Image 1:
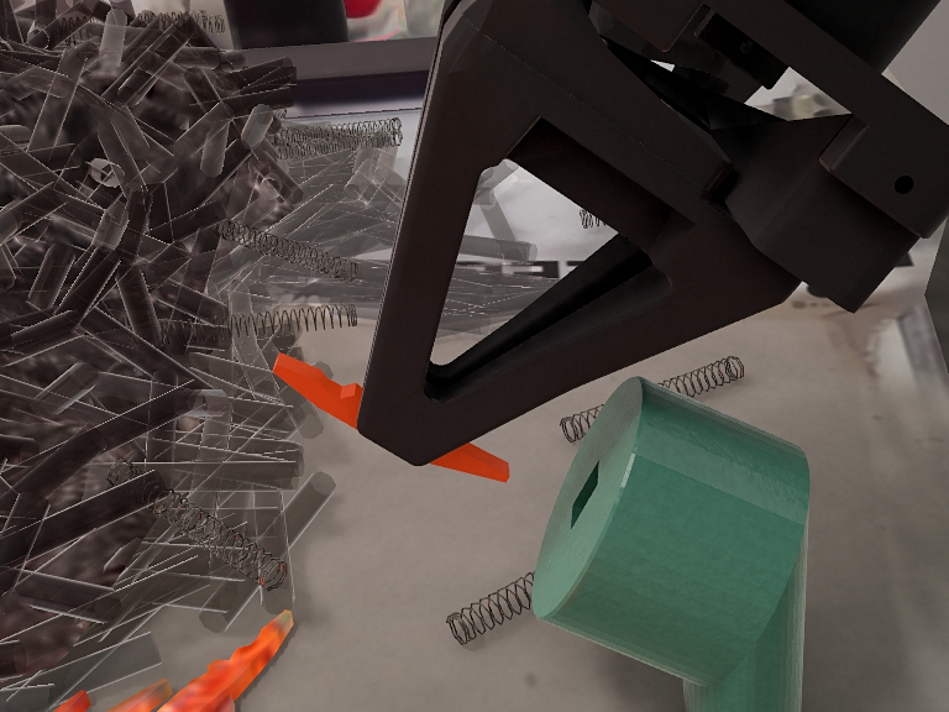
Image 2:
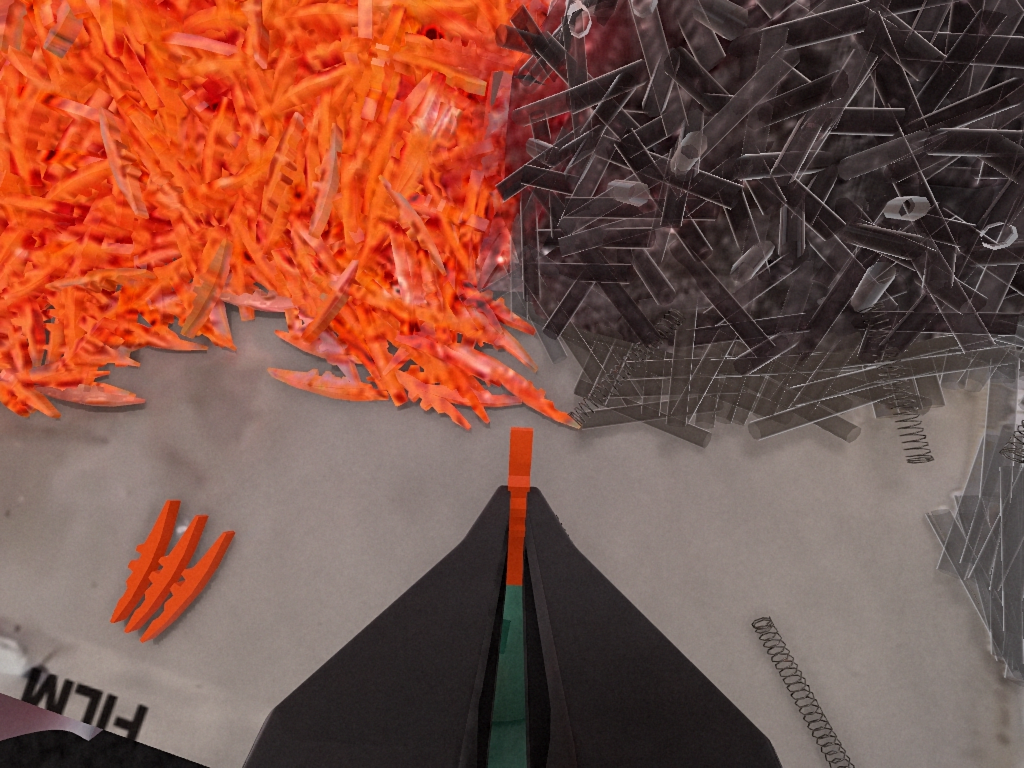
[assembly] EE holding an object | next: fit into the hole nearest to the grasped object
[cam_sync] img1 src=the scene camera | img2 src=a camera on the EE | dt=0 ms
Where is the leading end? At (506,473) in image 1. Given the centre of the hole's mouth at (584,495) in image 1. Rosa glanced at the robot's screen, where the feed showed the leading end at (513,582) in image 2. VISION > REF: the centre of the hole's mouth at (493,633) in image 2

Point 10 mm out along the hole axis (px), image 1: (535,474)
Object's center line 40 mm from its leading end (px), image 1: (317,379)
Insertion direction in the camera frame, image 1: [0.92, 0.39, 0.09]
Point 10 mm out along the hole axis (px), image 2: (497,604)
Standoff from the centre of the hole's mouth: 0.0143 m
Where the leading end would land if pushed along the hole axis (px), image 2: (506,623)
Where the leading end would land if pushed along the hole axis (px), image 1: (575,502)
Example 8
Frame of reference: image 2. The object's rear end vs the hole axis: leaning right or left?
Left
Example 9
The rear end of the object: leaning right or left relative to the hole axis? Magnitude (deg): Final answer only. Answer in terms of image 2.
Left, 5°
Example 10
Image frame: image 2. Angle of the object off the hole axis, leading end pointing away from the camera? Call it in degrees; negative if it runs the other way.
7
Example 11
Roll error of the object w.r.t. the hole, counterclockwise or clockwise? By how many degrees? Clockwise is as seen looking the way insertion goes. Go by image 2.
Counterclockwise, 8°
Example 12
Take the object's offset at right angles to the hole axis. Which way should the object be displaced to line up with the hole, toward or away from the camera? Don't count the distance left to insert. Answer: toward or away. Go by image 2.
toward
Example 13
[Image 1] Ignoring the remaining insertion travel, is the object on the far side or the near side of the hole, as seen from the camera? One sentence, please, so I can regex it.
It is on the far side.
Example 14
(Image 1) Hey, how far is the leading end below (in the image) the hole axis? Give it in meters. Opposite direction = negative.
0.0019
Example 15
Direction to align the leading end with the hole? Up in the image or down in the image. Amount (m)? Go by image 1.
Up, 0.0019 m
